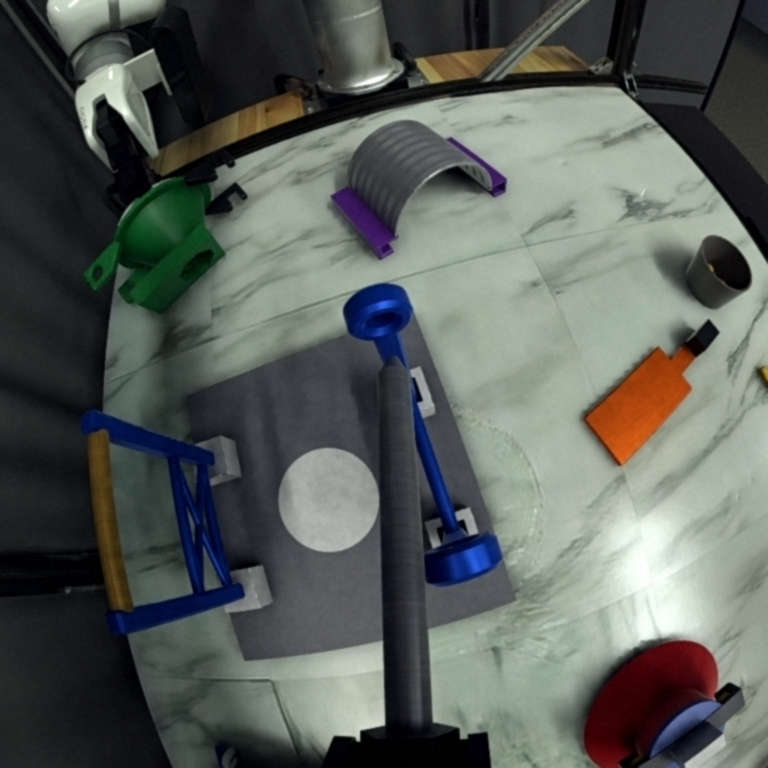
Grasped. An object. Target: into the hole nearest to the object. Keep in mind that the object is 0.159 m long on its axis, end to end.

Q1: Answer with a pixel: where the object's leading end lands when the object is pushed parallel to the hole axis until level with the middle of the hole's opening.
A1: (381, 325)

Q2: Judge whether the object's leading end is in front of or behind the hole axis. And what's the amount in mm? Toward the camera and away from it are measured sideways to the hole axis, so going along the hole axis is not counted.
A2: 0.3 mm in front

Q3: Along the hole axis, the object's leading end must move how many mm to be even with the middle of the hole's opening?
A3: 15.5 mm

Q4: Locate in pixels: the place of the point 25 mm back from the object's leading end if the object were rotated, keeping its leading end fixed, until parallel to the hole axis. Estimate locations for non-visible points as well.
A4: (412, 418)

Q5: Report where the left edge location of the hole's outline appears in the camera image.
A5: (362, 331)

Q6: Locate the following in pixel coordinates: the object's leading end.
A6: (392, 358)

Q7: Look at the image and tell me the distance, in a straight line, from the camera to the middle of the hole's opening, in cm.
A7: 15.7 cm

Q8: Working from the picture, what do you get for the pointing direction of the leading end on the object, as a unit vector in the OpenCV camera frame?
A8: [-0.02, -0.77, 0.64]

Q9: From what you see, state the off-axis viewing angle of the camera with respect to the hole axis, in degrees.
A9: 61

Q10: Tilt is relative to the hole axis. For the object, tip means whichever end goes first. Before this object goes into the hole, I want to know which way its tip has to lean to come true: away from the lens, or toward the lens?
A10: Toward the lens

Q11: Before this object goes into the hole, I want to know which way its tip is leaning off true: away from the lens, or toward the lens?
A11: Away from the lens

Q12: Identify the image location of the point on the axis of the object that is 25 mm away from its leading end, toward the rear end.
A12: (395, 411)

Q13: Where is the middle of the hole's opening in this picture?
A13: (382, 324)

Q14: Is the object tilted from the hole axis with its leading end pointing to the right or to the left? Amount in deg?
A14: 11 degrees right
